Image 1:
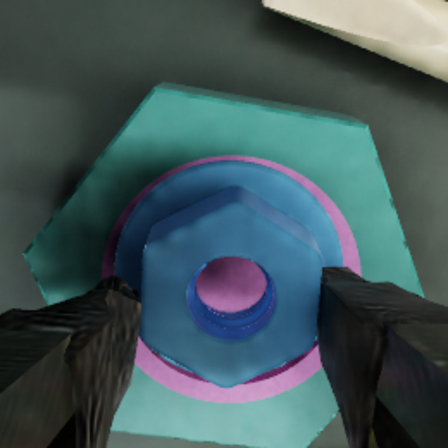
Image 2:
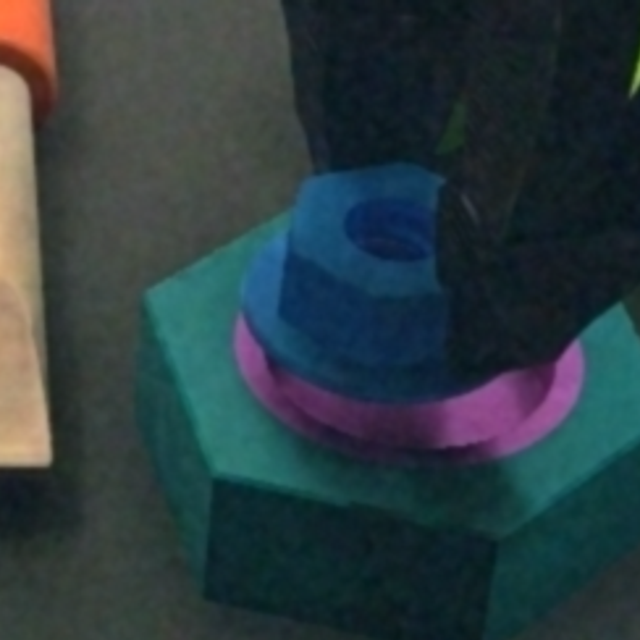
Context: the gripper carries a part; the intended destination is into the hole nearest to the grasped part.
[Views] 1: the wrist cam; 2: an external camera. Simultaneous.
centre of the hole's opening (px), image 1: (233, 284)
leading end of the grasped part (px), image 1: (230, 270)
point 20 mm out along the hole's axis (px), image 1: (234, 328)
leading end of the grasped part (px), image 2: (383, 314)
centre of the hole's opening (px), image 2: (409, 349)
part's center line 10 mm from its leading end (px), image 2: (393, 248)
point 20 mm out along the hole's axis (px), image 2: (427, 219)
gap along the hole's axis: 7.1 mm
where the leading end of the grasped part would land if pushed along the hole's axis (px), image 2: (377, 360)
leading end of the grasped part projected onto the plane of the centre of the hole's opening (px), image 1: (230, 258)
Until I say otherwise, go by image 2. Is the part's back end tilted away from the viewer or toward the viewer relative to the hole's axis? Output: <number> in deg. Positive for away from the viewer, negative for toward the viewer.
1
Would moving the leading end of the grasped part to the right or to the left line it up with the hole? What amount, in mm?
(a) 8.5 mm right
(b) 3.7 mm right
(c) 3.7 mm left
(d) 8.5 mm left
b
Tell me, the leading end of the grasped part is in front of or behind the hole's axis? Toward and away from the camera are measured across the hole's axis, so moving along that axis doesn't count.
in front
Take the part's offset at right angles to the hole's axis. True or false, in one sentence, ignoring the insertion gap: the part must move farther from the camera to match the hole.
True, it must move farther from the camera.
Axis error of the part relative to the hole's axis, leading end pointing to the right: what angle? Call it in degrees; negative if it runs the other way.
-1
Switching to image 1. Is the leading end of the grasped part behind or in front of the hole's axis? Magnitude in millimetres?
in front, 4.6 mm
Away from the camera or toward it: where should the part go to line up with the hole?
Away from it
